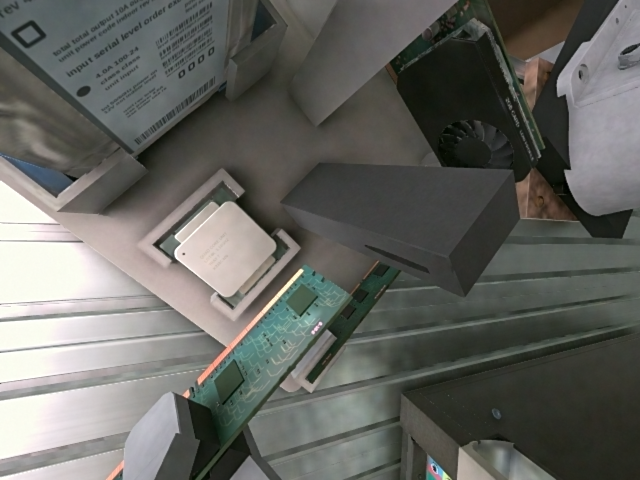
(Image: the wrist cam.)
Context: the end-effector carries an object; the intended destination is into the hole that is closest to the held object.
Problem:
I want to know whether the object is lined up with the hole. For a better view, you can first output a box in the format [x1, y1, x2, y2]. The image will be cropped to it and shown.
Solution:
[100, 110, 470, 480]
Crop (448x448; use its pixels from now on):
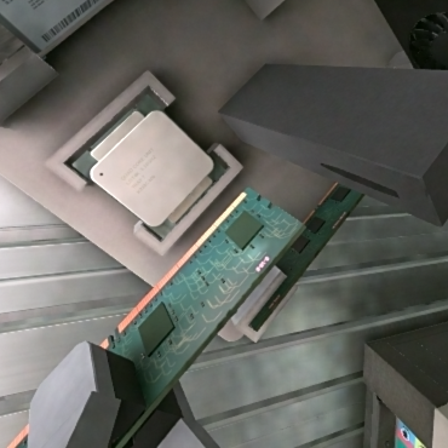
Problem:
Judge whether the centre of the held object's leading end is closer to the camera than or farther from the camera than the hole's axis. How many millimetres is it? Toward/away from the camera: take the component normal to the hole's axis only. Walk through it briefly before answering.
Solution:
Leading end at [273, 204], hole at [354, 178]
Gap along the axis ≈ 24.2 mm
Pushed straight in, it lands at [322, 148]
Its miss has a component of 2.7 px closer to the camera
Scale that way ≈ 1.07 px/mm
Offset = 2.7 / 1.07 = 2.5 mm
Answer: closer, 2.5 mm
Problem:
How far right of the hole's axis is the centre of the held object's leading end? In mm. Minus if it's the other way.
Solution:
-14.1
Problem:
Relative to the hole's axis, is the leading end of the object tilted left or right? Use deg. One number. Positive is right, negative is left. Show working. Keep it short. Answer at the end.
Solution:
Leading end at [273, 204]
50 mm back along its center line: [153, 339]
If it were straight, that would be at [155, 341]
The difference has a component of 2.1 px left
At about 3.66 px/mm, that's 2.1 / 3.66 = 0.6 mm
Its back end leans asin(0.6 / 50) = 1° that way, so its leading end points right
Answer: 1
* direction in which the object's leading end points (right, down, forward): [0.67, -0.71, 0.22]
